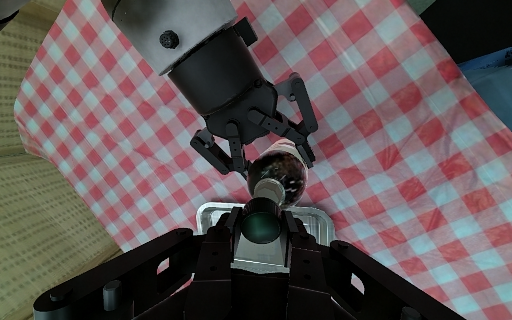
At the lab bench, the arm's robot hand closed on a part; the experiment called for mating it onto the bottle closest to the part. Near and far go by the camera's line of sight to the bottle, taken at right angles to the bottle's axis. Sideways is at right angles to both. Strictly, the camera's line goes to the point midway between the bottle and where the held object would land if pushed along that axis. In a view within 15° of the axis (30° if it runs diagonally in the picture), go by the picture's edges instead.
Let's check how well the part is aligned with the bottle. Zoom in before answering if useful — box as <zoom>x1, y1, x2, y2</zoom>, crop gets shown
<zoom>210, 150, 310, 250</zoom>
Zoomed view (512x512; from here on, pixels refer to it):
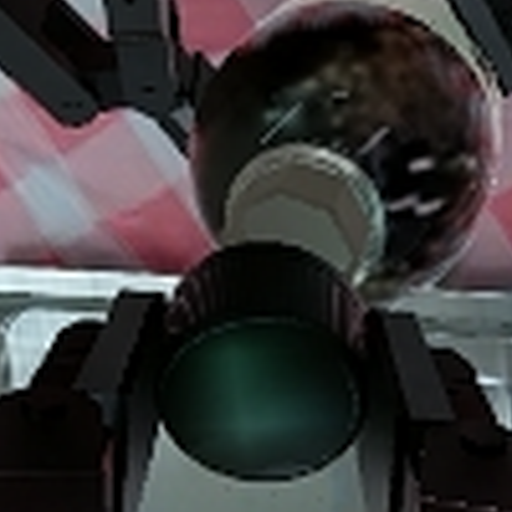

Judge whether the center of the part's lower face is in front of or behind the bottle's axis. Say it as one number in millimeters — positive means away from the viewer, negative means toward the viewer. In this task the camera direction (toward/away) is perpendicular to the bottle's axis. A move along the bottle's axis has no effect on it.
3

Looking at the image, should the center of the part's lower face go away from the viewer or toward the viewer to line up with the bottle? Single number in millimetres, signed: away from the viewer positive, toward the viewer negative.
-3

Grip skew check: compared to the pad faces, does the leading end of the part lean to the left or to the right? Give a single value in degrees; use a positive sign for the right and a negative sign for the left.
0.1
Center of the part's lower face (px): (265, 325)
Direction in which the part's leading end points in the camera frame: [0.06, -0.37, 0.93]
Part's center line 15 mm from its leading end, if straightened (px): (240, 376)
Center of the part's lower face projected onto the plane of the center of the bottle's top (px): (288, 277)
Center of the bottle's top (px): (286, 257)
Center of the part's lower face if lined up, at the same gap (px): (263, 303)
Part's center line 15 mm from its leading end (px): (261, 392)

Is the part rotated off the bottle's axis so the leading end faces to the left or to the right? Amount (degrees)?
Left, 13.6°

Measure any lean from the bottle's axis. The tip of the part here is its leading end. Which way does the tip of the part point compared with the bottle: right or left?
Left
